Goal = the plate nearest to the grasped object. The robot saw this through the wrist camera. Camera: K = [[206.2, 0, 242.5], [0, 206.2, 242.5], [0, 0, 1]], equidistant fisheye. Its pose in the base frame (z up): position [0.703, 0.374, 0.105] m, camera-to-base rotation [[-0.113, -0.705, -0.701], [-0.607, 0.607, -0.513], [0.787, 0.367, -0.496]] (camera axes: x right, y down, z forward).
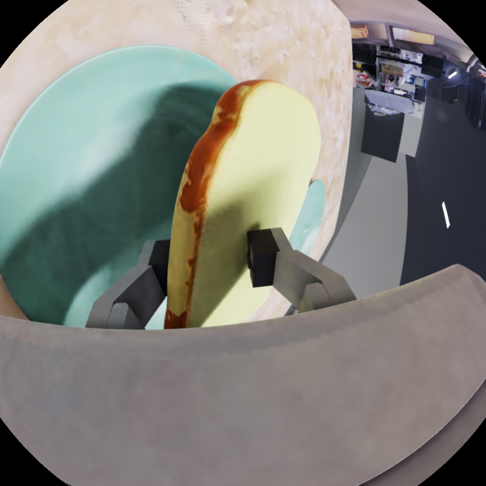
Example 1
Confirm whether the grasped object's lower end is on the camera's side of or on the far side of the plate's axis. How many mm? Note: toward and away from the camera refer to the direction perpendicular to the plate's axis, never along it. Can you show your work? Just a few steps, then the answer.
Leading end at (248, 227), plate at (176, 224)
Gap along the axis ≈ 26.5 mm
Pushed straight in, it lands at (213, 212)
Its miss has a component of 28.4 px away from the camera
Scale that way ≈ 1.24 px/mm
Offset = 28.4 / 1.24 = 22.9 mm
=> Far side, 22.9 mm
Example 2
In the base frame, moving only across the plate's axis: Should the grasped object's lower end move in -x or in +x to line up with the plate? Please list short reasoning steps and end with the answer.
Move down in the image ≈ 14.0 mm, along [-0.61, 0.80, 0.00]
Move away from the camera ≈ -22.9 mm, along [-0.80, -0.61, 0.00]
x: 14.0 × -0.61 + -22.9 × -0.8 = 9.8 mm
=> +x
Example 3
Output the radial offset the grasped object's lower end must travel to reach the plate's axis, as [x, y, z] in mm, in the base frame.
[9.7, 25.0, 0.0]
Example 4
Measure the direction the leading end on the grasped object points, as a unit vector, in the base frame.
[0.04, 0.05, -1.00]
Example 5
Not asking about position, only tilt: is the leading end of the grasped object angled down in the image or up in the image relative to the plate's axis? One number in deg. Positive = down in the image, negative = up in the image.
1
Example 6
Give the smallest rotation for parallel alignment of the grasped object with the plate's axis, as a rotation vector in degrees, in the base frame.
[-3, 2, 0]
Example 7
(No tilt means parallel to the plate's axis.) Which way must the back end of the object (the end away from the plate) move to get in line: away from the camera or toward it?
Toward it
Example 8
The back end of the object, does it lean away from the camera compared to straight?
Yes
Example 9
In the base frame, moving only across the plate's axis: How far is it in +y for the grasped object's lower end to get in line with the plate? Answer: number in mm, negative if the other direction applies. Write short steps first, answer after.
Move down in the image ≈ 14.0 mm, along [-0.61, 0.80, 0.00]
Move away from the camera ≈ -22.9 mm, along [-0.80, -0.61, 0.00]
y: 14.0 × 0.8 + -22.9 × -0.61 = 25.2 mm
=> 25.2
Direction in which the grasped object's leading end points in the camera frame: [-0.82, -0.36, 0.44]
